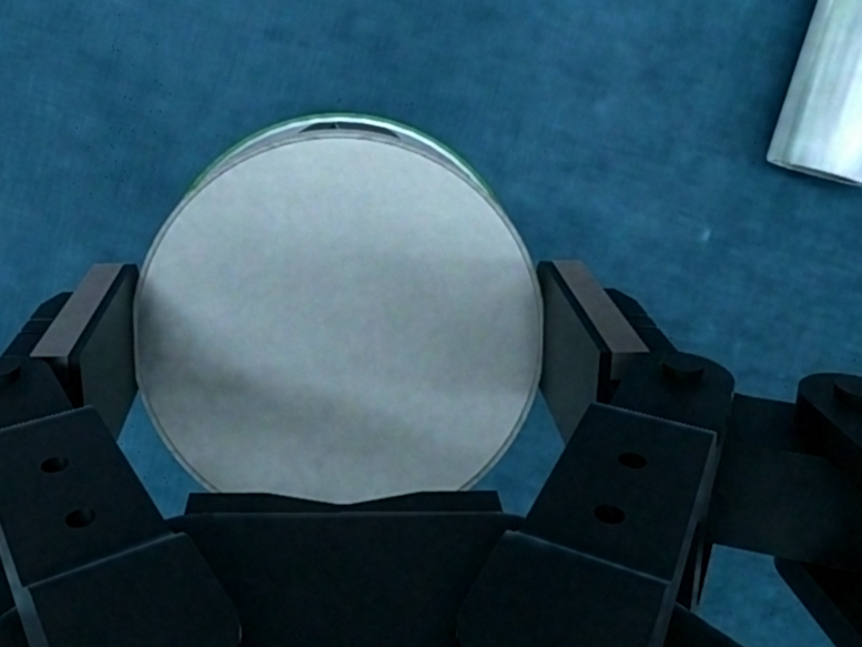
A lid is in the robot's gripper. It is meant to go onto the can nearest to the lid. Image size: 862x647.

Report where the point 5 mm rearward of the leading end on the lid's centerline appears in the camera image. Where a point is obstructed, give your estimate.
[338, 336]
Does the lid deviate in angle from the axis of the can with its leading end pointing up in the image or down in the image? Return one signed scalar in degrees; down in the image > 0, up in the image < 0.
-4
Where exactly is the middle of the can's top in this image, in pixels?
[339, 300]
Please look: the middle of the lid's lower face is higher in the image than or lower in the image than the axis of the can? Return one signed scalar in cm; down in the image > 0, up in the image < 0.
0.4
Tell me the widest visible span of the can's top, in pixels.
376
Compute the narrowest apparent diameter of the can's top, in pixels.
368
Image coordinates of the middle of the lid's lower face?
[337, 327]
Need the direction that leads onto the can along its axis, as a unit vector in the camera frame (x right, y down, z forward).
[0.02, -0.06, 1.00]
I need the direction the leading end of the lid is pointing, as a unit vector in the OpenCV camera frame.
[0.00, -0.12, 0.99]
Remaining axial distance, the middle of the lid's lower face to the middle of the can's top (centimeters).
Unclear from nearly end-on: probably 0 to 0.8 cm. A look from the side would help.
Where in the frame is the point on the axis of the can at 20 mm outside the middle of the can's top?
[337, 326]
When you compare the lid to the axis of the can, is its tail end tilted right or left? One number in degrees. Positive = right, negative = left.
1
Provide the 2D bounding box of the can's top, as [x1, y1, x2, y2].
[152, 112, 527, 483]
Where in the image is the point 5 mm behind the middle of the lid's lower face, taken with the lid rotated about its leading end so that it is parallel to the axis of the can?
[337, 334]
